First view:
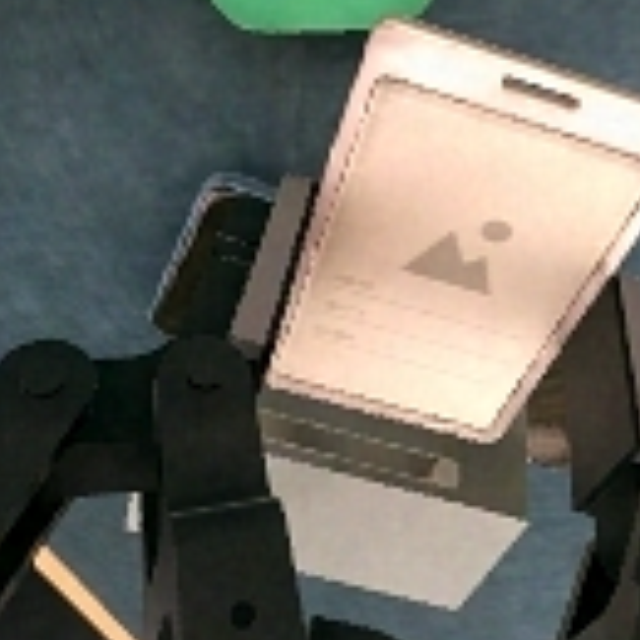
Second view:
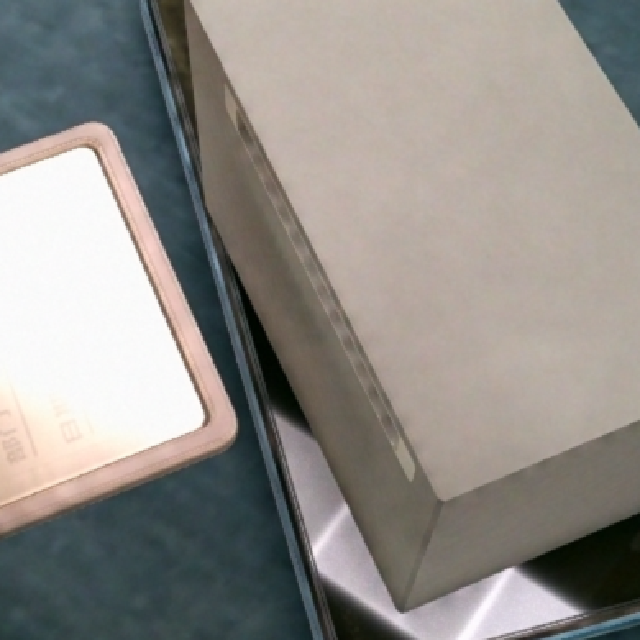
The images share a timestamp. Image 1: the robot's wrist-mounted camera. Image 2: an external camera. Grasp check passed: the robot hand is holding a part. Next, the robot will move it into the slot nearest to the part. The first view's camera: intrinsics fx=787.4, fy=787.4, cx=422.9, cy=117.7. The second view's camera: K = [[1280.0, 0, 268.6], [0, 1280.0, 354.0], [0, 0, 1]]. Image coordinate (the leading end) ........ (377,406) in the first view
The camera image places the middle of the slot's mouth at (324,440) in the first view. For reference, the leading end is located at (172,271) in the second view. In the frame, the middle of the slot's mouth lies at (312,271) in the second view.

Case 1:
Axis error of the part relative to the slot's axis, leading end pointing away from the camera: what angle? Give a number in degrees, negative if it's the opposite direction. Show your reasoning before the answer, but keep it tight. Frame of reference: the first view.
If it were straight, the part would be seen about 35° from end-on
It's seen about 36° from end-on
Its tail end leans 36 - 35 = 1° away from the camera, so its leading end points toward the camera
Answer: -1
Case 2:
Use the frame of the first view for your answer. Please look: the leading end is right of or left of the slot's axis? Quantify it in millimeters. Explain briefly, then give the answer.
Leading end at (377,406), slot at (324,440)
Gap along the axis ≈ 18.5 mm
Pushed straight in, it lands at (356,450)
Its miss has a component of 32.8 px right
Scale that way ≈ 4.27 px/mm
Offset = 32.8 / 4.27 = 7.7 mm
Answer: right, 7.7 mm
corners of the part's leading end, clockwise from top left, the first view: (262,367), (491,428), (491,445), (257,384)
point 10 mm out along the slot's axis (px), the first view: (334,417)
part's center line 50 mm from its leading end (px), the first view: (453,256)
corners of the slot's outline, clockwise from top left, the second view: (235,105), (400,437), (396,453), (237,129)
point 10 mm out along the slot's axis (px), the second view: (248,296)
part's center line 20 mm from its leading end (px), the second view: (40,320)
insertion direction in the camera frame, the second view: [0.92, -0.36, 0.15]
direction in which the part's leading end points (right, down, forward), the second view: [0.92, -0.36, 0.13]
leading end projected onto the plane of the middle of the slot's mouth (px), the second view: (291,226)
